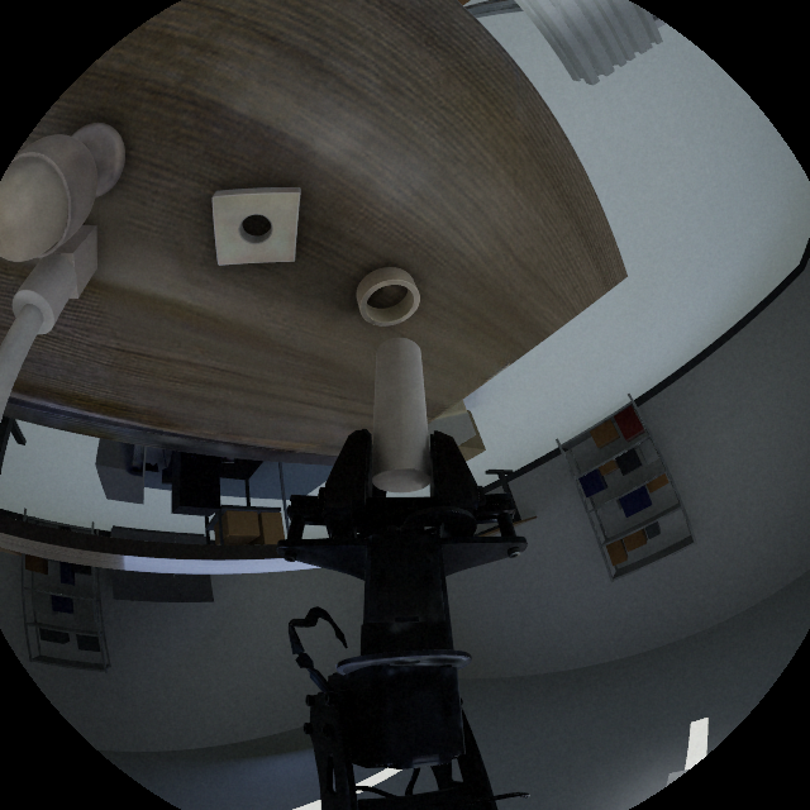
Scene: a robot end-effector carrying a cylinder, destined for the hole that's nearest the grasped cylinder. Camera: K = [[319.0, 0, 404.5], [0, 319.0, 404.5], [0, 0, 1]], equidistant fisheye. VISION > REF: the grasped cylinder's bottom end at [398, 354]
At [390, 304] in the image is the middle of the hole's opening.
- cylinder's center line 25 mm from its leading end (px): [399, 382]
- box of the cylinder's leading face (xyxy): [376, 337, 421, 369]
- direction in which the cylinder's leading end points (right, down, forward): [-0.02, -0.79, 0.62]
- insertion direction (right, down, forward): [-0.25, -0.83, 0.49]
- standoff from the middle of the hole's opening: 0.0267 m
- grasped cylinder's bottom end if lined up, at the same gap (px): [400, 332]
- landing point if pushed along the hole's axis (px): [389, 326]
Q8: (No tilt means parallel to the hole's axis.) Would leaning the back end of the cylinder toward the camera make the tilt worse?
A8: Yes
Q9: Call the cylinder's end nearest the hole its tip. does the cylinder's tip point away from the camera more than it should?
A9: yes
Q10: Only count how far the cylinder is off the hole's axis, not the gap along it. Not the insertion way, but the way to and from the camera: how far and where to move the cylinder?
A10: 19.3 mm closer to the camera
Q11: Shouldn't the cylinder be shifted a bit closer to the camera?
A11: Yes
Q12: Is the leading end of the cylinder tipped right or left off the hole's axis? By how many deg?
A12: 11.4° right
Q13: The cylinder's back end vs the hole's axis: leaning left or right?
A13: left
